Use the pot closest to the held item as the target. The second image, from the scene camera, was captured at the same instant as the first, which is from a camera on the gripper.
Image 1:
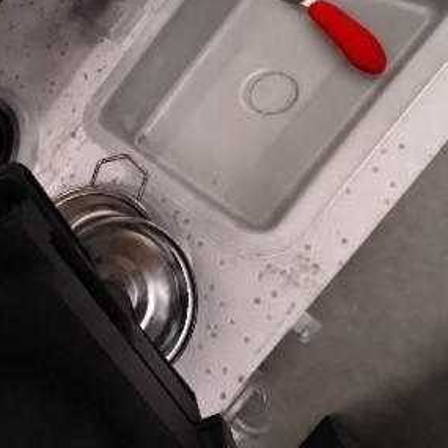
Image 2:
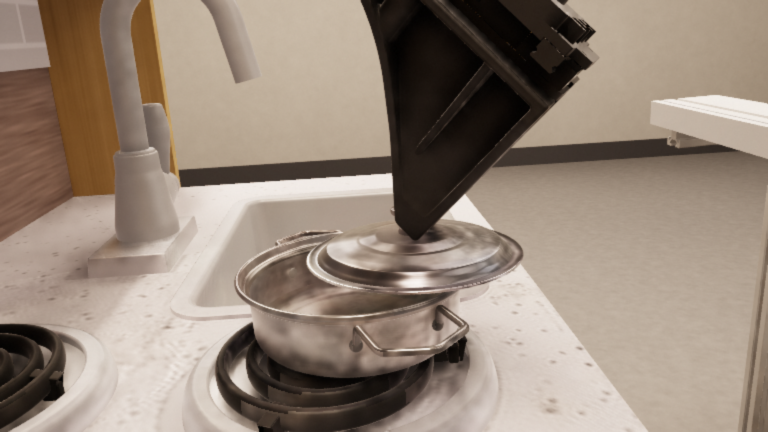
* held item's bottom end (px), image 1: (113, 295)
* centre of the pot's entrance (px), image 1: (84, 266)
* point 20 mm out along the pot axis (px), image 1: (68, 263)
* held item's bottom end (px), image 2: (414, 253)
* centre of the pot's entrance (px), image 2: (353, 265)
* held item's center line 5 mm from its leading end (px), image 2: (413, 242)
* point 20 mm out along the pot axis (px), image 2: (350, 220)
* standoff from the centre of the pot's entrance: 3.2 mm
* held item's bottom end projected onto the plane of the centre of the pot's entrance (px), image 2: (414, 261)
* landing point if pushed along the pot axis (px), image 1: (115, 295)
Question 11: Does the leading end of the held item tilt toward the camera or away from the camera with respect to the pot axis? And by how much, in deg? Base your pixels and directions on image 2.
1° toward
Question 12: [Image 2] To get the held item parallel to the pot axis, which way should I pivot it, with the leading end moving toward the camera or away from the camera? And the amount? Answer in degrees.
1° away
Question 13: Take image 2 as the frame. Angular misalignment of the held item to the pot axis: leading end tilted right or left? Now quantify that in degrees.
0°
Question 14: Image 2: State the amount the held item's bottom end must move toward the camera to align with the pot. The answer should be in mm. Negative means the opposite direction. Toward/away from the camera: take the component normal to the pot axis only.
1.6
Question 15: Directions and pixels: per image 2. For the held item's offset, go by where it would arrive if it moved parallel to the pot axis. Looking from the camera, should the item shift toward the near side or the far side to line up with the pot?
Near side
